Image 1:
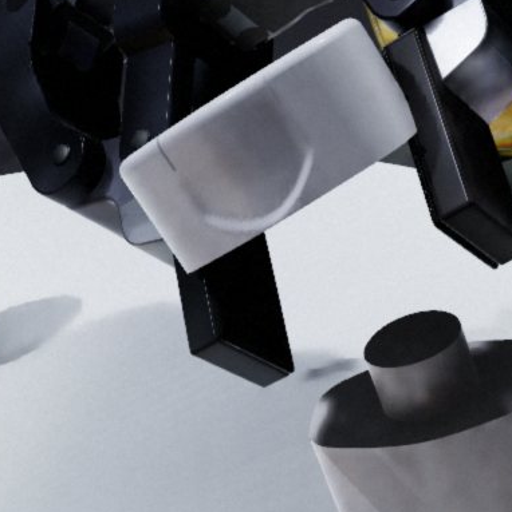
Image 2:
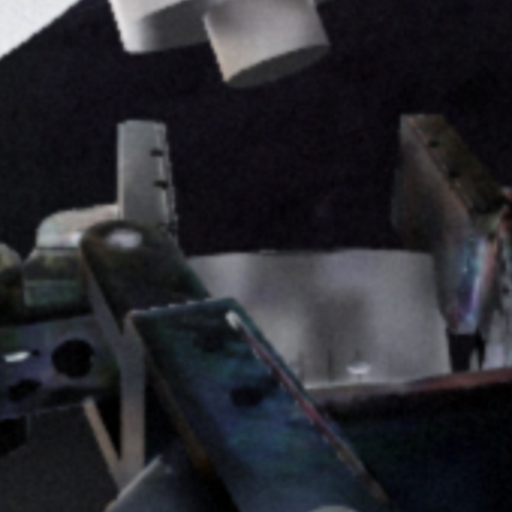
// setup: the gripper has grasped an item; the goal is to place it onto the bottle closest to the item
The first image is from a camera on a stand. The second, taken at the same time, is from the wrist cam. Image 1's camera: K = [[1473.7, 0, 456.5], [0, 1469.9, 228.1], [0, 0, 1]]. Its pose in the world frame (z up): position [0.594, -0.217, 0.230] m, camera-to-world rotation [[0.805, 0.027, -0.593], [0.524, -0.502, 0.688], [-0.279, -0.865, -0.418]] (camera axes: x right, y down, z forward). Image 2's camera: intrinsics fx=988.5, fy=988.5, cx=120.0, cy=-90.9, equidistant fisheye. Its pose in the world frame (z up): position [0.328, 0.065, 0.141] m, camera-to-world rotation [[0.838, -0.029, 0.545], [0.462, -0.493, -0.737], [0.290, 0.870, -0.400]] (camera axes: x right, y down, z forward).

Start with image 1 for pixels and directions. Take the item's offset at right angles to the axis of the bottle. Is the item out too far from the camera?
No
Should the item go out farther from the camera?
Yes
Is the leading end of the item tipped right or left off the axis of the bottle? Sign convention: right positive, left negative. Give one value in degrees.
13
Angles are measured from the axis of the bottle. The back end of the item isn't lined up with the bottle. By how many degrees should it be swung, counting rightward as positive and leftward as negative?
+13°
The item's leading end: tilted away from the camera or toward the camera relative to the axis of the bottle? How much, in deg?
toward, 17 degrees
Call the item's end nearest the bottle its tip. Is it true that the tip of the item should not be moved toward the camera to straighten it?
Yes
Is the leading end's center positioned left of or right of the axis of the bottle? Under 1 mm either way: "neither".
left
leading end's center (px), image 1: (304, 199)
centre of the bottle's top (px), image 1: (411, 338)
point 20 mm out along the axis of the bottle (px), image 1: (377, 240)
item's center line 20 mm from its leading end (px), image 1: (237, 96)
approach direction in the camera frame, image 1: [0.28, 0.86, 0.42]
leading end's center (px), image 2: (293, 275)
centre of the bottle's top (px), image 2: (279, 67)
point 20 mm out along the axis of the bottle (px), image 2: (320, 182)
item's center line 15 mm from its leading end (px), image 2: (297, 365)
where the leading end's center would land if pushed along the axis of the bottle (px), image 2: (229, 89)
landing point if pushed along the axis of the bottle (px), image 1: (365, 362)
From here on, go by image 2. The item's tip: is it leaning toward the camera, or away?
away
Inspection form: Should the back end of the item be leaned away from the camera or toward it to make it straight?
The back end should be leaned 16° away from the camera.
